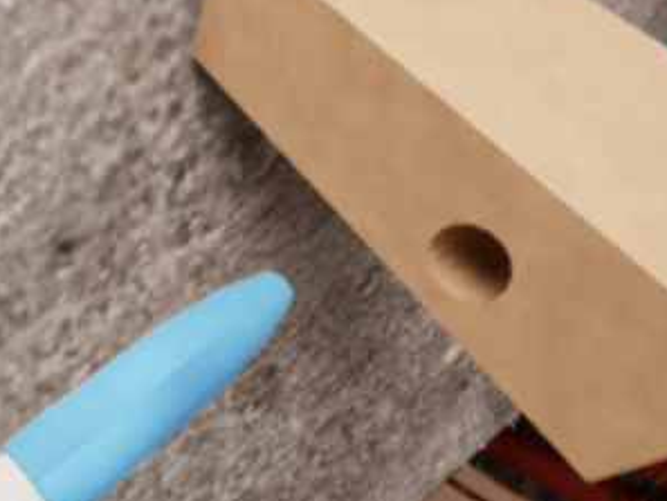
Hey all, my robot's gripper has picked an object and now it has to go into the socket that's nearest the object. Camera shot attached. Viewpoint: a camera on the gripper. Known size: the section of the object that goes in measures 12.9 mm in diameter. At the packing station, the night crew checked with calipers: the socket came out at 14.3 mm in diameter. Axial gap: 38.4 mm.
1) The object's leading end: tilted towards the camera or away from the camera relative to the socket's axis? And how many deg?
0.0 deg
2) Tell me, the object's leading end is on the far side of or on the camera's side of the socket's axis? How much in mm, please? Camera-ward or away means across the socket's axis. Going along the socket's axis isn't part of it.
4 mm to the camera's side
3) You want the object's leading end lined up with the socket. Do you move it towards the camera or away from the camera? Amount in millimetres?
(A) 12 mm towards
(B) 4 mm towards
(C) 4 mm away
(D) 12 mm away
C
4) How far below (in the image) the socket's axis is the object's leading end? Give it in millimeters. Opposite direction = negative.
-9
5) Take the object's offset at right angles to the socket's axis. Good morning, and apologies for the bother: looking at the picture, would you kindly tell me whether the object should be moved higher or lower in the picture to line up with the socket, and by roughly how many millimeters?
Lower, by 9 mm
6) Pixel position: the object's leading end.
(280,283)
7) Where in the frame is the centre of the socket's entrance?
(467,263)
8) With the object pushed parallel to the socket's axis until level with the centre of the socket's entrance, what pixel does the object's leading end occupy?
(459,210)
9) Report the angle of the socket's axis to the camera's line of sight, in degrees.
40.1
